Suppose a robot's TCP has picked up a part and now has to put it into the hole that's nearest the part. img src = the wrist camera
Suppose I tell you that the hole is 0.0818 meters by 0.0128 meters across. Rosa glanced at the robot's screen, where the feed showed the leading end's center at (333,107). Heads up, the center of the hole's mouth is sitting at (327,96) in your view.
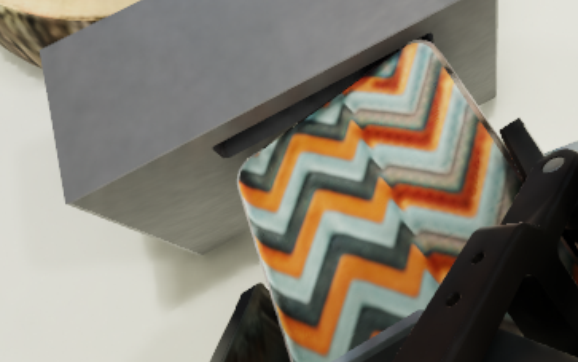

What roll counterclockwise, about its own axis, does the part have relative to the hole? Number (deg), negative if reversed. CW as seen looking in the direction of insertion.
14
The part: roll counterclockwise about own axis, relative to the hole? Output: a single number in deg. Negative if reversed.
14
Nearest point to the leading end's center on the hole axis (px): (331,103)
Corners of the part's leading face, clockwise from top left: (236,164), (416,34), (429,49), (257,173)
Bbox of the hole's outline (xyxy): [210, 31, 435, 159]
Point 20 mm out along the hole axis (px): (352,146)
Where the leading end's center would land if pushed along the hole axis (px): (329,99)
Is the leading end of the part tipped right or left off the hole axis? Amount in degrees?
0°
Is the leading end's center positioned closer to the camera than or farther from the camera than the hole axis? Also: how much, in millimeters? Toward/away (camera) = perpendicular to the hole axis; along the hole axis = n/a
Farther, 2.9 mm
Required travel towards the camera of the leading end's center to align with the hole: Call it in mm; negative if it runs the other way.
2.9
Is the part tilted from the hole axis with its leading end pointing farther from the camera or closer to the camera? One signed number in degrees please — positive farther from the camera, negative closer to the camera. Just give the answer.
7
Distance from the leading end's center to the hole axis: 2.9 mm
